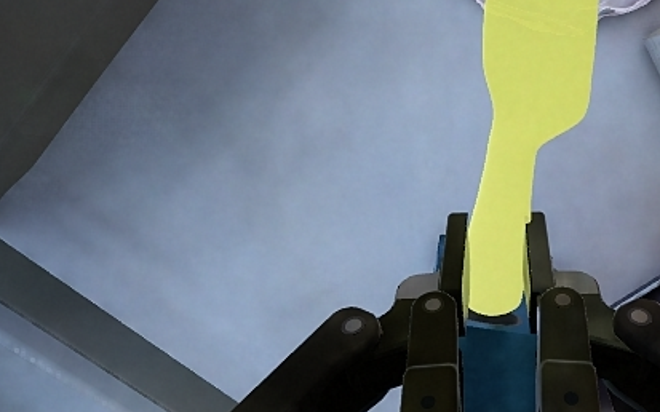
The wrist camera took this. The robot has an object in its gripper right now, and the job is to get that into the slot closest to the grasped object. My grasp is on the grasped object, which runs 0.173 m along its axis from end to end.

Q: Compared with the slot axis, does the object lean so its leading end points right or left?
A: Right
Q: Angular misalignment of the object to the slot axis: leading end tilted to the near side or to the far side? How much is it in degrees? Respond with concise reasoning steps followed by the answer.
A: If it were straight, the object would be seen about 59° from end-on
It's seen about 31° from end-on
Its tail end leans 59 - 31 = 28° to the near side, so its leading end points to the far side
Final answer: 28° to the far side
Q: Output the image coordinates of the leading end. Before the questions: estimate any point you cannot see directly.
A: (490, 312)
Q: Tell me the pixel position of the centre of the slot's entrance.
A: (484, 314)
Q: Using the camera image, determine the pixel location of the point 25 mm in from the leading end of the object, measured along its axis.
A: (496, 277)
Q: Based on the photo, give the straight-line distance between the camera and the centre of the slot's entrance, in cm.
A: 19.9 cm
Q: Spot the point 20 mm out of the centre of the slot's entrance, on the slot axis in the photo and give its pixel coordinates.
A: (494, 272)
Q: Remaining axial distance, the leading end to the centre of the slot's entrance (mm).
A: 2.3 mm
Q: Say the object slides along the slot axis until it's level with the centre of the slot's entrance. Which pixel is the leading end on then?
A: (489, 317)
